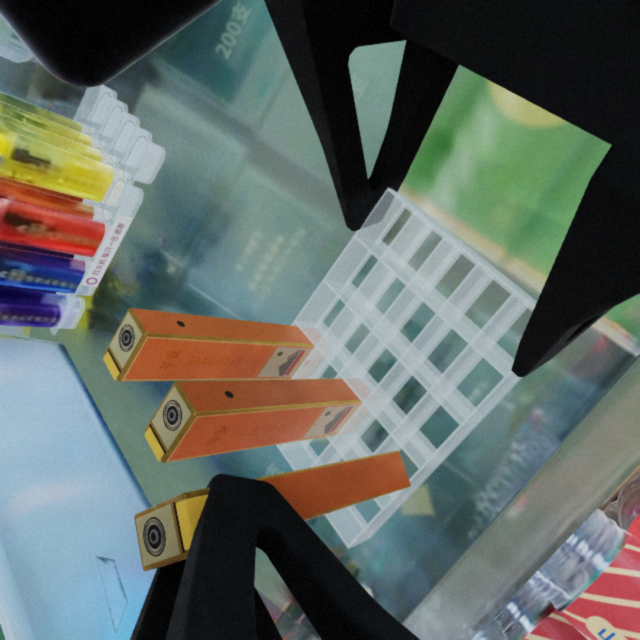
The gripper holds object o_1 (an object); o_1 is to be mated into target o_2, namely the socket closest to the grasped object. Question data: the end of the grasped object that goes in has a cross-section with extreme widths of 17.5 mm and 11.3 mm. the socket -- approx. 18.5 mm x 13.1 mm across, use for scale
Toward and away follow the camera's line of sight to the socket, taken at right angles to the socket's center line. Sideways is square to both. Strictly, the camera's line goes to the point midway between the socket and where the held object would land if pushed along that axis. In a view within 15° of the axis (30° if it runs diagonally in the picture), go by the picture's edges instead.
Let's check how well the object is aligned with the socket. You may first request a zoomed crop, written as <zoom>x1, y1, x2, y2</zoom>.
<zoom>260, 370, 460, 570</zoom>
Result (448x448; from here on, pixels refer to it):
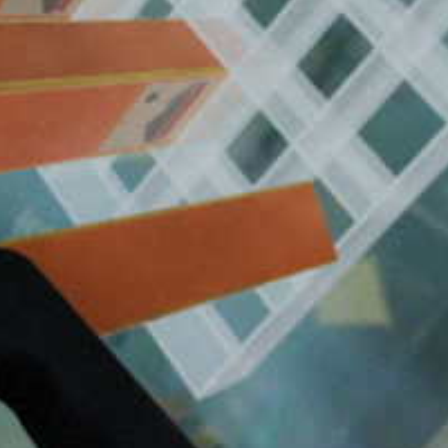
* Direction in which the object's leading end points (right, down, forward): [0.62, 0.09, 0.78]
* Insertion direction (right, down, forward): [0.60, 0.08, 0.79]
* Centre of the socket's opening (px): (284, 228)
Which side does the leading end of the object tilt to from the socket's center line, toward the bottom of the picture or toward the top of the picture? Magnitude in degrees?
1° down
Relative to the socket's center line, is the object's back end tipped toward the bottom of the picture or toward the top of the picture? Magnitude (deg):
1° up
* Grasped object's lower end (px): (275, 236)
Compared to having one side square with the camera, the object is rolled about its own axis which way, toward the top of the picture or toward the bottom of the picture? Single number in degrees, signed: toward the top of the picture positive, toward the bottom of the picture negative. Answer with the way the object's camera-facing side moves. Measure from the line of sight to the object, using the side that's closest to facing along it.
4
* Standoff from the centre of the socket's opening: 2 mm
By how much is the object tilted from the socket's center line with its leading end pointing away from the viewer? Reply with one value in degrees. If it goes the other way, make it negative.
-1
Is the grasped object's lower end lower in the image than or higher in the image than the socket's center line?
Lower
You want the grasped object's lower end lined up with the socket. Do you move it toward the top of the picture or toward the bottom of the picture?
Up
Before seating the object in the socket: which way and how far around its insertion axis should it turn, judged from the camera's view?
counterclockwise 24°
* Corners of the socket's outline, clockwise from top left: (293, 149), (355, 221), (274, 308), (218, 235)
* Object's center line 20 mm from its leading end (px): (192, 258)
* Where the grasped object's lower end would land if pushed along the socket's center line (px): (284, 234)
